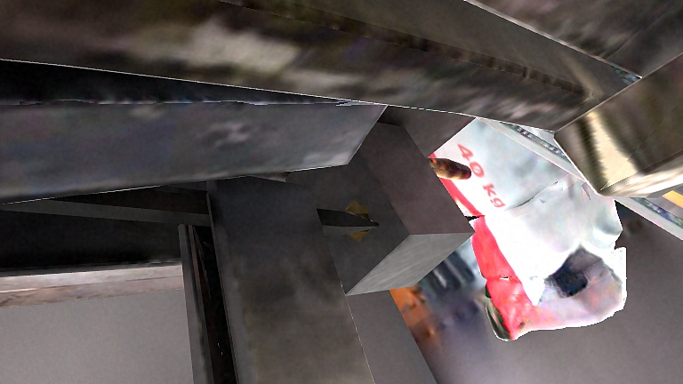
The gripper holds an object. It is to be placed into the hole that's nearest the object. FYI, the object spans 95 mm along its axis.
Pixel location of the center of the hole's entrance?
[356, 221]
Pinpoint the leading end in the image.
[378, 225]
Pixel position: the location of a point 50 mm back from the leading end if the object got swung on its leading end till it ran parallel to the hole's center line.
[221, 228]
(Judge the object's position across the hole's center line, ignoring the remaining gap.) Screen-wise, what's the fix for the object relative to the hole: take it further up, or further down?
Take it further up on the screen.
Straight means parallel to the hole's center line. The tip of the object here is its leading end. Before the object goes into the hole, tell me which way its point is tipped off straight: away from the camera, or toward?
Toward
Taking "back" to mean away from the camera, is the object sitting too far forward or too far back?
too far forward
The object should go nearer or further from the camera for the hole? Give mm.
Further, 9.1 mm.
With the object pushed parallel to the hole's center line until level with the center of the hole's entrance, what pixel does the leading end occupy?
[382, 225]
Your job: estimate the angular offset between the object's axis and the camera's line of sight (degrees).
50°
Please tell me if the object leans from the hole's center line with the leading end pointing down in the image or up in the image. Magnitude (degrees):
down, 5°
